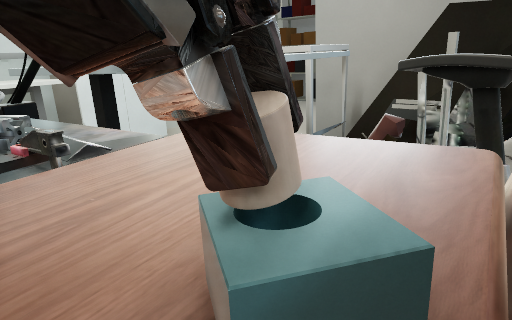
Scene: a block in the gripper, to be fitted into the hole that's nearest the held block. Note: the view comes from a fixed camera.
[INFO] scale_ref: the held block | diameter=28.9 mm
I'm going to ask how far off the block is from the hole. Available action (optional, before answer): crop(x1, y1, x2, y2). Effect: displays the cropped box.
crop(130, 30, 360, 260)
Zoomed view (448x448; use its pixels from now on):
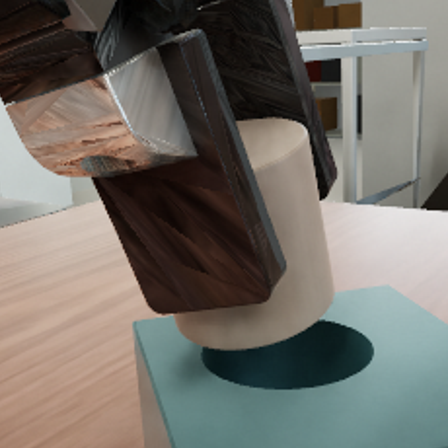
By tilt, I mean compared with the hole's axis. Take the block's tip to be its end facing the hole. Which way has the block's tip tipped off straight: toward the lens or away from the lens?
Away from the lens, by 11°.
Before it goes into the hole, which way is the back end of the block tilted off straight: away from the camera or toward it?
The back end is tilted 11° toward the camera.
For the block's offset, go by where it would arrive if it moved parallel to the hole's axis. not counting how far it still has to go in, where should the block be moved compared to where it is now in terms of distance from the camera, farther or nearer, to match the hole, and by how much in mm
nearer, 2.0 mm
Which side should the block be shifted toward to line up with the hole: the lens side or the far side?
the lens side
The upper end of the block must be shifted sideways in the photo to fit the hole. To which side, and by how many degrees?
Right, 9°
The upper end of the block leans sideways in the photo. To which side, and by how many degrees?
Left, 9°
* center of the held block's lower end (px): (254, 302)
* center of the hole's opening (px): (286, 349)
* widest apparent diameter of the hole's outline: 172 px
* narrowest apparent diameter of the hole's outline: 72 px
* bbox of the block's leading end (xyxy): [176, 262, 335, 351]
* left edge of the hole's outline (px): (201, 352)
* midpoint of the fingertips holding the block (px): (256, 244)
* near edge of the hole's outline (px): (290, 389)
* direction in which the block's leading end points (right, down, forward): [0.21, 0.87, 0.45]
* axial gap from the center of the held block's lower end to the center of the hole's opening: 8.3 mm
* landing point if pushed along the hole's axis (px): (256, 345)
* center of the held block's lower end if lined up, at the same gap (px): (285, 305)
